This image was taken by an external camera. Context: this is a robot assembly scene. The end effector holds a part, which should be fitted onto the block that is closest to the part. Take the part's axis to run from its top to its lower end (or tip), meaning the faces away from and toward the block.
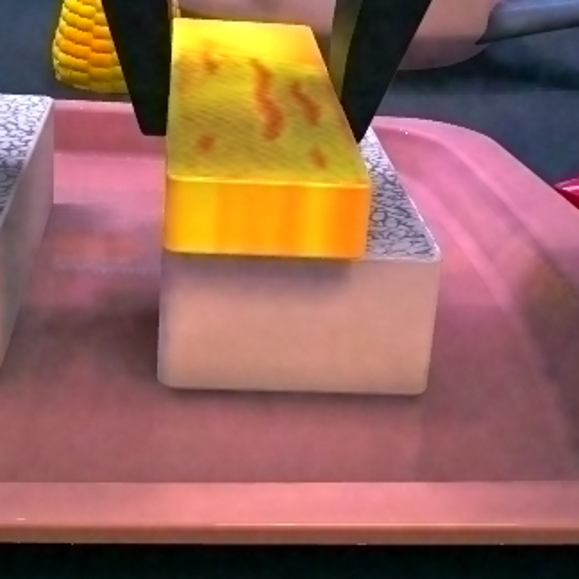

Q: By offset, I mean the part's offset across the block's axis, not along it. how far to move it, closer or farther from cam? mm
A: farther, 2.8 mm
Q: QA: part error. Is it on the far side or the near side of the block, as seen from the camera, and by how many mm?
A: Near side, 2.8 mm
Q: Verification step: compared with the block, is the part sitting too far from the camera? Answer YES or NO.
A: NO
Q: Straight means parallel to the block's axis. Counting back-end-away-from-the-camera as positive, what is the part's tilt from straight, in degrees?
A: -3.4 degrees
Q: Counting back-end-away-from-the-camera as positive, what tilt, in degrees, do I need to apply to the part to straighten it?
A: 3.4 degrees
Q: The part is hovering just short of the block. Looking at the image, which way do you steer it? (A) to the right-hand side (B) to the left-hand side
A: A
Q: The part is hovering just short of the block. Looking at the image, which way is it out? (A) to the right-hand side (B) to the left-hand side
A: B
